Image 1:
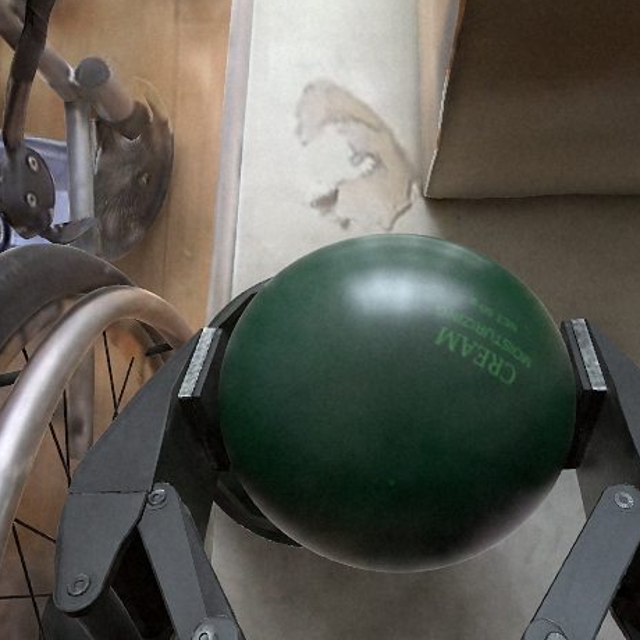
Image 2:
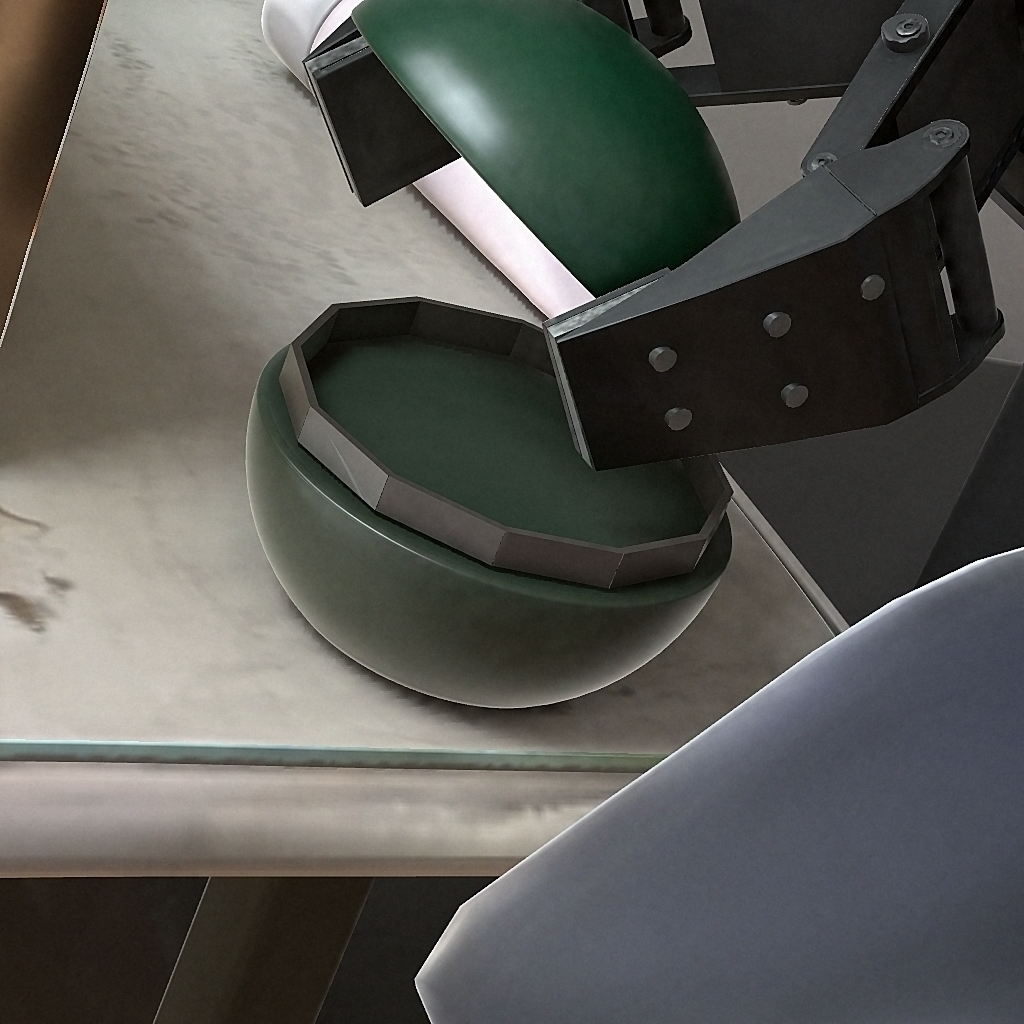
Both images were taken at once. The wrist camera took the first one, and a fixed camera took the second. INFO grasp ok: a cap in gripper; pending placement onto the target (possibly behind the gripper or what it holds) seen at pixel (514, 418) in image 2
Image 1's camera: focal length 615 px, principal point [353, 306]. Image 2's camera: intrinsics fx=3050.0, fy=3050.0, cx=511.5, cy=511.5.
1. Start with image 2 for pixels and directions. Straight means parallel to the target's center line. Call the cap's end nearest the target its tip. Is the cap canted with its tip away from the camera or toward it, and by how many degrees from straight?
Tip toward the camera, 18°
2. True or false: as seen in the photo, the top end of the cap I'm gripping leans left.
False
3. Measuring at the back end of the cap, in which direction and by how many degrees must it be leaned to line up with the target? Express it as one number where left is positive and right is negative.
+26°
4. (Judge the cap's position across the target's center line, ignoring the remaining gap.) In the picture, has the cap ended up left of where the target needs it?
Yes
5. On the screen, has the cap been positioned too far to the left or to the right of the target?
It has been positioned too far to the left.
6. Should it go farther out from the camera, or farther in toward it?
Farther in toward the camera, 18 mm.
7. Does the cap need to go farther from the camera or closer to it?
Closer to the camera, by 18 mm.
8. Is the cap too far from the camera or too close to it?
Too far from the camera, by 18 mm.
